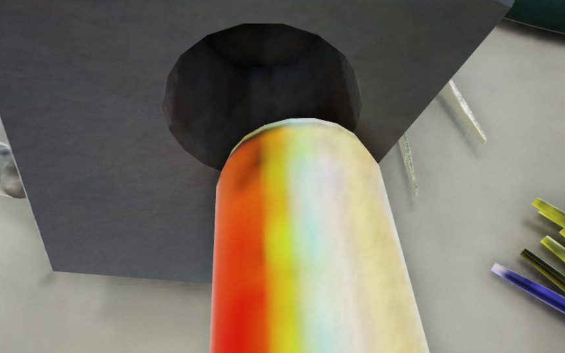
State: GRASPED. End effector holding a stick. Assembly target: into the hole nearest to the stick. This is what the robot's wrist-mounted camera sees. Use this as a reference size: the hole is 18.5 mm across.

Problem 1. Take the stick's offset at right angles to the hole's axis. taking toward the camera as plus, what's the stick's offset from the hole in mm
-7 mm
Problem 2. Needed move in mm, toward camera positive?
7 mm
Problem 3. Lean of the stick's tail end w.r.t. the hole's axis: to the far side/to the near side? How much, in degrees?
0 deg
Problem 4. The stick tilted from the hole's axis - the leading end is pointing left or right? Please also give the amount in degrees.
0 deg
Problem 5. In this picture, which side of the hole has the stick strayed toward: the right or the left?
It has strayed toward the right.
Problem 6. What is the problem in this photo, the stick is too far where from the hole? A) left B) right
B
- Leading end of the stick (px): (296, 169)
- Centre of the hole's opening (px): (264, 117)
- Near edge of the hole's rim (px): (252, 22)
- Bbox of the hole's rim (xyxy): [162, 23, 360, 177]
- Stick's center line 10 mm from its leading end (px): (305, 251)
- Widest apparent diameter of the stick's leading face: 148 px
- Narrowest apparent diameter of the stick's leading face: 95 px
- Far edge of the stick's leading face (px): (297, 209)
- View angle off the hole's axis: 42 deg
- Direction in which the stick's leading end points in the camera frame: [-0.07, -0.83, 0.55]
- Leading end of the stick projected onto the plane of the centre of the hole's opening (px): (295, 163)
